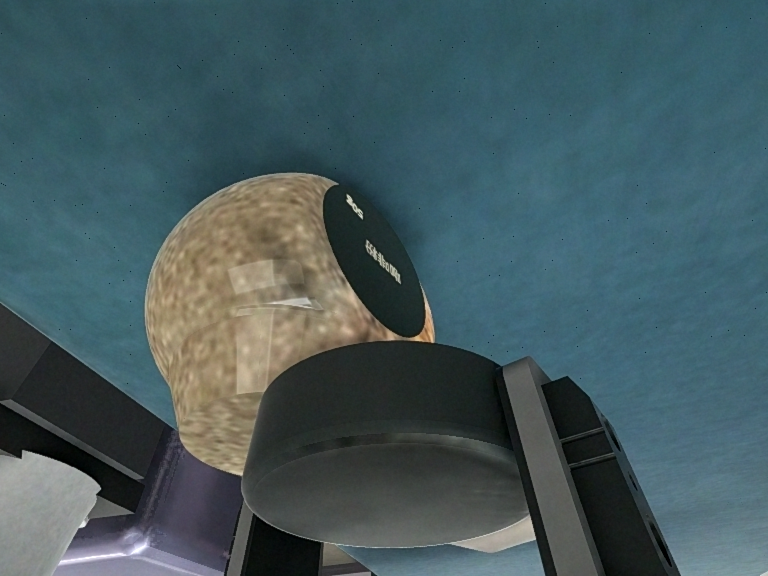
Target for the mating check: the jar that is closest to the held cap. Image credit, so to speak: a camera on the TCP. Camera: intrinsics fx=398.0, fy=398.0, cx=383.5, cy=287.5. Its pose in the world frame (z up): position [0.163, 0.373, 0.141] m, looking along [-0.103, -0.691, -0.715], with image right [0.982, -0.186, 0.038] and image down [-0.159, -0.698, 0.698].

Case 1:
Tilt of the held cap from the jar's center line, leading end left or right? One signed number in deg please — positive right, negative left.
2
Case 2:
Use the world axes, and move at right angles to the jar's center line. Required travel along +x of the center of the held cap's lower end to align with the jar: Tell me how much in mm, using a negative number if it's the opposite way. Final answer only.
-32
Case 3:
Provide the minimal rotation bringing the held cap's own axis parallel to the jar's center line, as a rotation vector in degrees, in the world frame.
[1, 1, 0]
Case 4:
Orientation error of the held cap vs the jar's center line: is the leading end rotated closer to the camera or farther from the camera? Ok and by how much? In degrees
1° farther
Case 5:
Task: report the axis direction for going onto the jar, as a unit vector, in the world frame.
[0.00, 0.00, -1.00]
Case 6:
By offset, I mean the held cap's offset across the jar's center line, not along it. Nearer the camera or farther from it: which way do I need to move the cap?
Farther from it.
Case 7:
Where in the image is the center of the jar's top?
(283, 444)
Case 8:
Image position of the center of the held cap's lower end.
(393, 423)
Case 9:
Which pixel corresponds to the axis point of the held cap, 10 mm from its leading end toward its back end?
(394, 463)
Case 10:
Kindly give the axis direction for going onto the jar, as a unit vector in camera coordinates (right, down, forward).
[-0.04, -0.70, 0.72]
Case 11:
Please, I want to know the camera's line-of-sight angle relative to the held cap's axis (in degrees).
62
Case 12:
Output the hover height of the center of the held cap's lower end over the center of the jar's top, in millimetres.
2
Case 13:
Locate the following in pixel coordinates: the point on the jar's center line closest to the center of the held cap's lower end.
(282, 451)
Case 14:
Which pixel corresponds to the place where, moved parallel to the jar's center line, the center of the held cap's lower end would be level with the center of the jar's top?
(393, 415)
